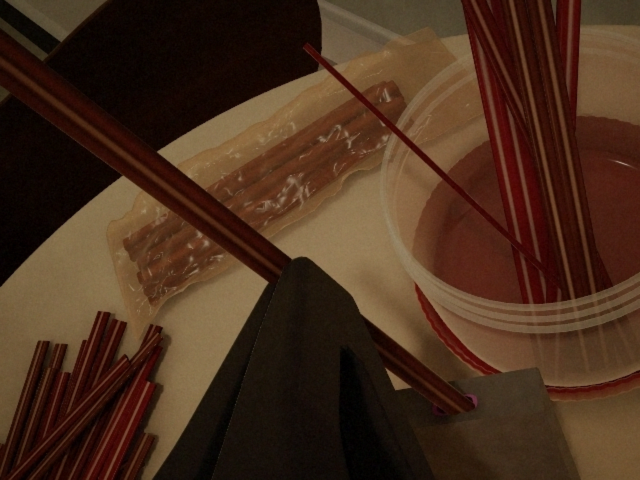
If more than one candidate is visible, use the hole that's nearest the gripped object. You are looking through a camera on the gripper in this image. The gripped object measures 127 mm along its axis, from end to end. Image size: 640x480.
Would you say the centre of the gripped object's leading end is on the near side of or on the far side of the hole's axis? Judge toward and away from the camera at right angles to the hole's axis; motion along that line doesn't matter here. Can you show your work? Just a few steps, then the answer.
Leading end at (461, 409), hole at (454, 404)
Gap along the axis ≈ 1.2 mm
Pushed straight in, it lands at (463, 412)
Its miss has a component of 10.6 px to the near side
Scale that way ≈ 4.02 px/mm
Offset = 10.6 / 4.02 = 2.6 mm
Final answer: Near side
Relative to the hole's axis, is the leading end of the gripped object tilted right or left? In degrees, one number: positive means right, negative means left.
+14
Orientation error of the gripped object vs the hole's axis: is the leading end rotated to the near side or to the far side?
Far side
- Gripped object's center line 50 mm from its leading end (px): (320, 301)
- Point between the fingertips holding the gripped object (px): (310, 287)
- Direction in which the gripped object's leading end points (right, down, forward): [0.58, 0.49, 0.65]
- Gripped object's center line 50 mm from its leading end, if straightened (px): (374, 240)
